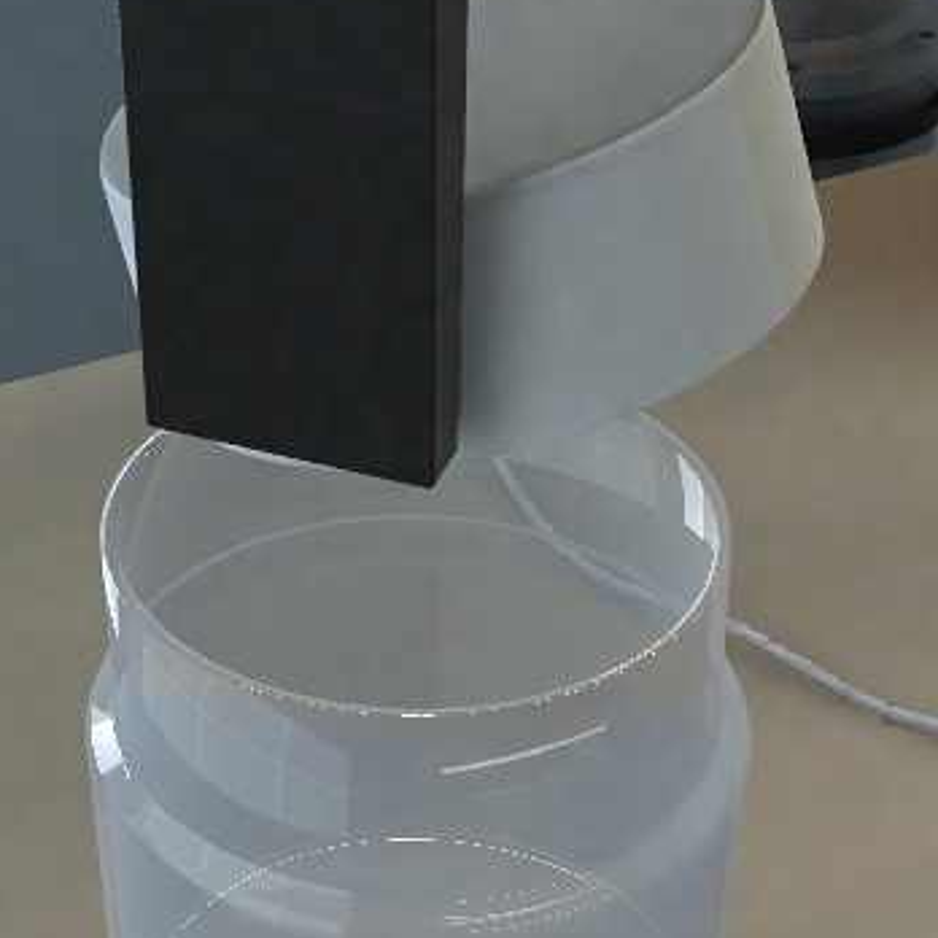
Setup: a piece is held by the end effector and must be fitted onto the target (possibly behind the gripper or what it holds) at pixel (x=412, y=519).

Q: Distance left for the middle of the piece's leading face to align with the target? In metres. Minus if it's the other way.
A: +0.0072

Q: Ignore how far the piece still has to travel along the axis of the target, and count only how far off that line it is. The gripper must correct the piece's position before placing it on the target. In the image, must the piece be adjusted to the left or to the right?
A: To the left

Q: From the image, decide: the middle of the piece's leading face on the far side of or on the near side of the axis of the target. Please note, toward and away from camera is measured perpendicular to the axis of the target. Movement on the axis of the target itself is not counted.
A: far side

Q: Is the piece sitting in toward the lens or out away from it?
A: out

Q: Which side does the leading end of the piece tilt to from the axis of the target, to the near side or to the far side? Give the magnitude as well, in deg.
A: 5 degrees to the near side

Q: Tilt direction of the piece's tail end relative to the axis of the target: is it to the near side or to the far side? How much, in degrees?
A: 5 degrees to the far side

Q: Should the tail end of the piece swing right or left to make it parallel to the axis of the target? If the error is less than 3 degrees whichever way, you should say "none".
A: right

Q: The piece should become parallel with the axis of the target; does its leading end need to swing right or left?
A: left
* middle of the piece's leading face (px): [485, 297]
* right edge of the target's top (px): [734, 526]
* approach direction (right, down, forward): [0.06, 0.84, 0.54]
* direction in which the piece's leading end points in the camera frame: [0.28, 0.86, 0.43]
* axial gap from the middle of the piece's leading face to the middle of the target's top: 0.0172 m
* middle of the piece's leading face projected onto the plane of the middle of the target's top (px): [482, 434]
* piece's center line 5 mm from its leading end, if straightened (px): [486, 255]
